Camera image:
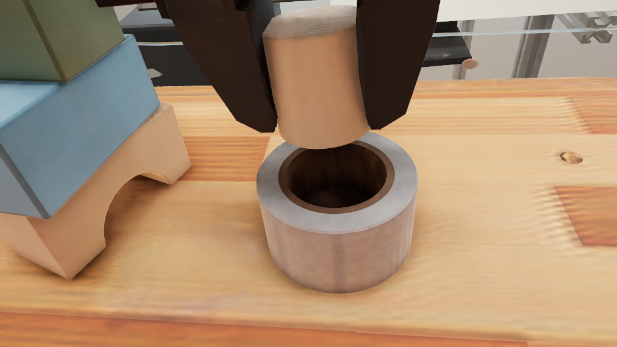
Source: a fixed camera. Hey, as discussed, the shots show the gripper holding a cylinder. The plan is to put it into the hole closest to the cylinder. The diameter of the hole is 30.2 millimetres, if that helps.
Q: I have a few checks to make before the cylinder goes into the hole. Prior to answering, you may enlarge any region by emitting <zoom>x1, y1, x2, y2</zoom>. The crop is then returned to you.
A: <zoom>260, 0, 540, 280</zoom>
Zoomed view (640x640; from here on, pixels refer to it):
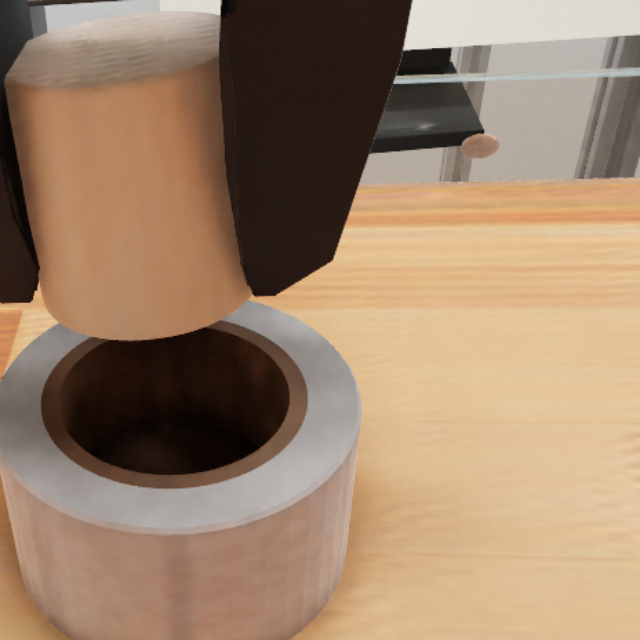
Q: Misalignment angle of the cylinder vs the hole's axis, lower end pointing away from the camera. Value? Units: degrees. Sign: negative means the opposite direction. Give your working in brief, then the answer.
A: If it were straight, the cylinder would be seen about 56° from end-on
It's seen about 62° from end-on
Its upper end leans 62 - 56 = 6° away from the camera, so its lower end points towards the camera
Answer: -6
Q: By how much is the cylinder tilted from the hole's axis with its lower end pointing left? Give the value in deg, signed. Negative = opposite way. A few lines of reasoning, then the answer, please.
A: Lower end at (151, 284)
30 mm back along its center line: (119, 50)
If it were straight, that would be at (136, 56)
The difference has a component of 17.8 px left
At about 9.0 px/mm, that's 17.8 / 9.0 = 2.0 mm
Its upper end leans asin(2.0 / 30) = 4° that way, so its lower end points right
Answer: -4
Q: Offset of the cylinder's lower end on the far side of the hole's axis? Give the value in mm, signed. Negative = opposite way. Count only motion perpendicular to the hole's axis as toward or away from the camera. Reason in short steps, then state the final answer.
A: Lower end at (151, 284), hole at (172, 393)
Gap along the axis ≈ 11.6 mm
Pushed straight in, it lands at (155, 355)
Its miss has a component of 39.3 px away from the camera
Scale that way ≈ 4.67 px/mm
Offset = 39.3 / 4.67 = 8.4 mm
Answer: 8.4
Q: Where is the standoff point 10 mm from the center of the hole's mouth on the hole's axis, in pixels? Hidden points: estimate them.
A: (169, 331)
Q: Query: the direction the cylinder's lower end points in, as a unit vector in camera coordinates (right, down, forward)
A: [0.14, 0.81, 0.56]
